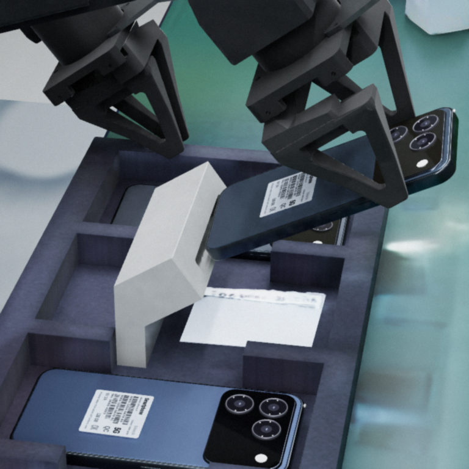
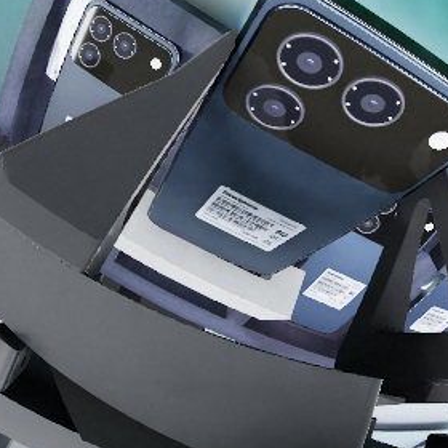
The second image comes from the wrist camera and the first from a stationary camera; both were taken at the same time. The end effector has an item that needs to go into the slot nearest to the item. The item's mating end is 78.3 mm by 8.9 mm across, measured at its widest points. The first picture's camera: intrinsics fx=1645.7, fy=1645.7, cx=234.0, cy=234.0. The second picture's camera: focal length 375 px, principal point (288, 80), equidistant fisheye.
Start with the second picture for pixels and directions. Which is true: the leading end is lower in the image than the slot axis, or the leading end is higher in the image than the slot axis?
Lower
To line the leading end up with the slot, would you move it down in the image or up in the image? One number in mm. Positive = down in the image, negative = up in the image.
-2.3
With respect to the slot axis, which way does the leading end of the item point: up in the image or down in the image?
Down
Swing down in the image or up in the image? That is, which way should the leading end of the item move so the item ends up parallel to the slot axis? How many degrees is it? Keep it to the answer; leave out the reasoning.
Up, 6.5°
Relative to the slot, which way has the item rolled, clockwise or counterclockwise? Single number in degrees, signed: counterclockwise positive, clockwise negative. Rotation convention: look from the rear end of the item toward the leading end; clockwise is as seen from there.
2.1
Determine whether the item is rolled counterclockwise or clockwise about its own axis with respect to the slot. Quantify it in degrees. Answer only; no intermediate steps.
Counterclockwise, 2.1°
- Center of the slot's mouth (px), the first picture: (212, 233)
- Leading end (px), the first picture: (214, 225)
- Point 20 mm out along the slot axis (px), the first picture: (238, 220)
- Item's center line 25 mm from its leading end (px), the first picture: (249, 212)
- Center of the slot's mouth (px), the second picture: (212, 243)
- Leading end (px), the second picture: (209, 246)
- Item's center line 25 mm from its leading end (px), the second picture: (224, 232)
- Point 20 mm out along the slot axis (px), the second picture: (223, 237)
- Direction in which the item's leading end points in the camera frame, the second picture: [-0.46, 0.63, 0.62]
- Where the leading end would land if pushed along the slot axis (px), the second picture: (208, 247)
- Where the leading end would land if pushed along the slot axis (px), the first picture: (209, 227)
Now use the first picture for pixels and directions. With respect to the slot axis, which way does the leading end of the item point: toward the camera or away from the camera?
Toward
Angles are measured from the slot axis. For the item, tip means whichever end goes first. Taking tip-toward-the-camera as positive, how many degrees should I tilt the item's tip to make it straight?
-3.7 degrees
